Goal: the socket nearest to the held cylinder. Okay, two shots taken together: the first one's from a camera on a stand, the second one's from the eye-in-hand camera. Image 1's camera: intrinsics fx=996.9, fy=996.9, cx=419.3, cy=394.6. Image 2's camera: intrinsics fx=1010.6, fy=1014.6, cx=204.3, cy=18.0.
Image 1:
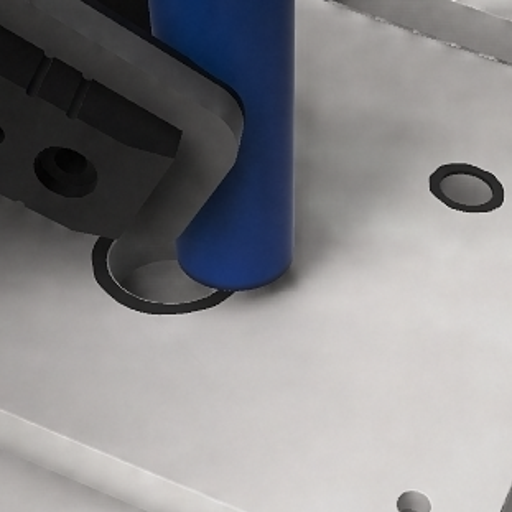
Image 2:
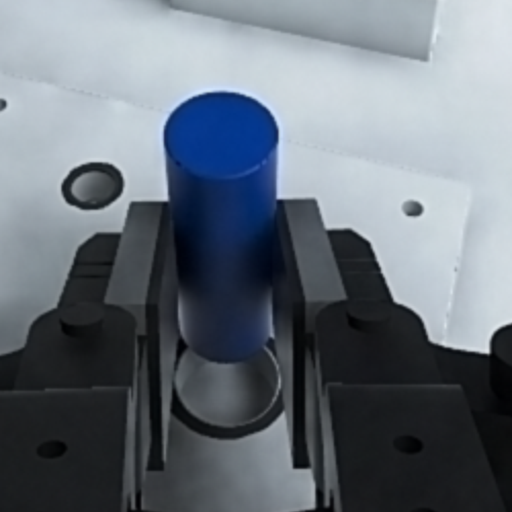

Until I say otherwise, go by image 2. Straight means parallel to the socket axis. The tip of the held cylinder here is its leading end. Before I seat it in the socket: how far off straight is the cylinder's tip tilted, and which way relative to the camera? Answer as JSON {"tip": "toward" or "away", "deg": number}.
{"tip": "away", "deg": 3}

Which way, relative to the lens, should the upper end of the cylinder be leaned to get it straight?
Away from the lens

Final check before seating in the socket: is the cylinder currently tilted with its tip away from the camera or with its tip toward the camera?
It is tilted with its tip 3° away from the camera.

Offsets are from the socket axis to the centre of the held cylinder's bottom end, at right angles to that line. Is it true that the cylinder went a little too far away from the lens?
Yes

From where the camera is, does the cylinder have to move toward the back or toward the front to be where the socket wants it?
front
